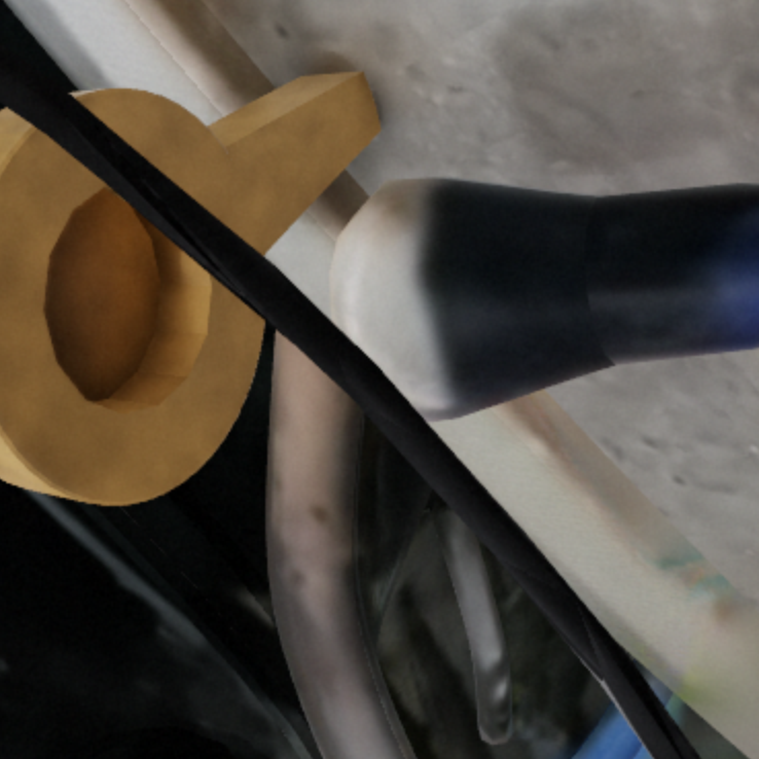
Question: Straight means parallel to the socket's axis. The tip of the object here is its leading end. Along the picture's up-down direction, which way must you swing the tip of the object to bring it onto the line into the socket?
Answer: Upward
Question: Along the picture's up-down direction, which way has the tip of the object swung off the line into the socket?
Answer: Downward
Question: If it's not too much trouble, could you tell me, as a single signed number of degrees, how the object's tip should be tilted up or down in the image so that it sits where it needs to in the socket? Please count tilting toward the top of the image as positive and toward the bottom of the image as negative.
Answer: +7°
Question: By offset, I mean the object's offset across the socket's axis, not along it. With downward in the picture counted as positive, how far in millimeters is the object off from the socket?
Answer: -1 mm
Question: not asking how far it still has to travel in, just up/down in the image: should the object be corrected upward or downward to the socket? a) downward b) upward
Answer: a
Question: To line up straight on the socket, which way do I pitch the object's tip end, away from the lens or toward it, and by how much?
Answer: Away from the lens, 11°
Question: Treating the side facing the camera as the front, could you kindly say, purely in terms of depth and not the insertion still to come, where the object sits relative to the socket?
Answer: Behind it
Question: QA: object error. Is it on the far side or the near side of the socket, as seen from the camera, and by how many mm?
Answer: Far side, 12 mm
